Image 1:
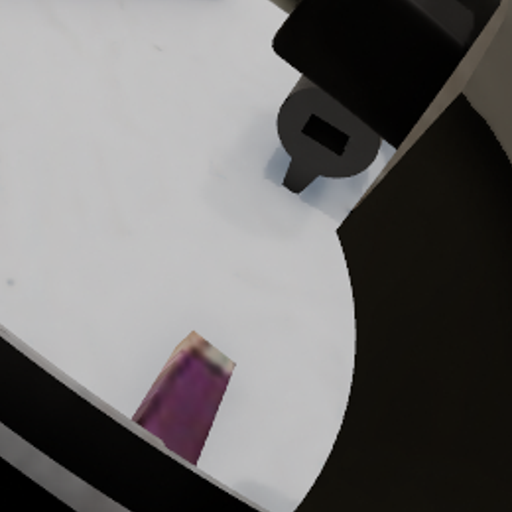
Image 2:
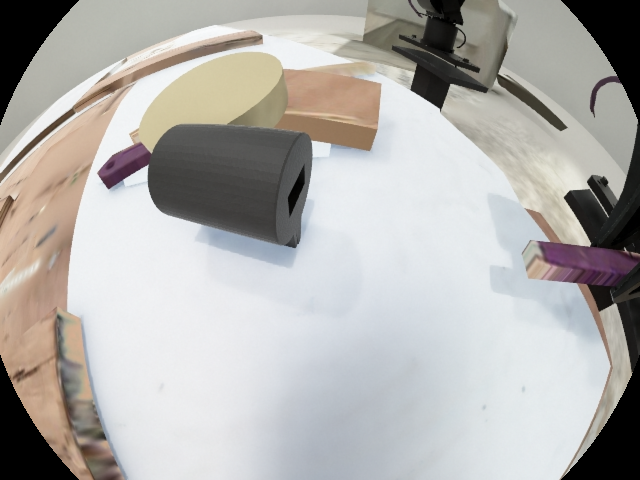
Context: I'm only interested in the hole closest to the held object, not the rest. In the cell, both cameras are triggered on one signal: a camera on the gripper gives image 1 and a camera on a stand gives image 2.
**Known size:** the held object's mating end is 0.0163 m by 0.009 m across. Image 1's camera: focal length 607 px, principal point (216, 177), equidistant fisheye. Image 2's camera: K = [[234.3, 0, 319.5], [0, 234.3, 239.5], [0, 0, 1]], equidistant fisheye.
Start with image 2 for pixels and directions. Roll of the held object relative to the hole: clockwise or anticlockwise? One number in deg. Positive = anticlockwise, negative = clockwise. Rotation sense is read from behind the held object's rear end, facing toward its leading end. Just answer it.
-8
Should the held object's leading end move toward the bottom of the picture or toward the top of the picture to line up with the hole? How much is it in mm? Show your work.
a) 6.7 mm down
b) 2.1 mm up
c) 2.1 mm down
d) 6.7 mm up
Leading end at (528, 259), hole at (297, 189)
Gap along the axis ≈ 98.8 mm
Pushed straight in, it lands at (297, 196)
Its miss has a component of 6.0 px toward the bottom of the picture
Scale that way ≈ 2.9 px/mm
Offset = 6.0 / 2.9 = 2.1 mm
So: b
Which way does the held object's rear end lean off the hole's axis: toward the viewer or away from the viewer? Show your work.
If it were straight, the held object would be seen about 135° from end-on
It's seen about 126° from end-on
Its rear end leans 135 - 126 = 9° toward the viewer, so its leading end points away from the viewer
So: toward
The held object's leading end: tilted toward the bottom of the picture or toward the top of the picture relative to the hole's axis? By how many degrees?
down, 9 degrees
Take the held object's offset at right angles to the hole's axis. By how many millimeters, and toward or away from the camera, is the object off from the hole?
2.3 mm away from the camera.
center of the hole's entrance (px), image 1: (326, 135)
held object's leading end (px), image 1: (206, 354)
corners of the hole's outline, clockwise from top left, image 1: (312, 113), (353, 138), (340, 156), (300, 131)
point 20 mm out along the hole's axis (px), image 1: (309, 167)
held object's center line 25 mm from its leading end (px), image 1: (169, 426)
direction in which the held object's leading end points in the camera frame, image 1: [0.32, -0.46, 0.83]
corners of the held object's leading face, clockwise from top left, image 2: (528, 239), (538, 265), (528, 278), (520, 253)
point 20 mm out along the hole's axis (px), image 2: (355, 202)
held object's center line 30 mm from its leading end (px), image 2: (571, 263)
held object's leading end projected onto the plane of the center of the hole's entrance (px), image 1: (323, 140)
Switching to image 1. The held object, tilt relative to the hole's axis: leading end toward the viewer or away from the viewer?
away
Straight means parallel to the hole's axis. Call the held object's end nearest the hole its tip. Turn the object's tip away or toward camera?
toward
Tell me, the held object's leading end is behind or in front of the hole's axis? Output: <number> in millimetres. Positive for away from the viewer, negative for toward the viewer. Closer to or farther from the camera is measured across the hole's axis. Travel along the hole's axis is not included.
3.1
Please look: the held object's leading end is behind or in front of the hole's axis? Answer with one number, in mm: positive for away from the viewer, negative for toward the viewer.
3.1
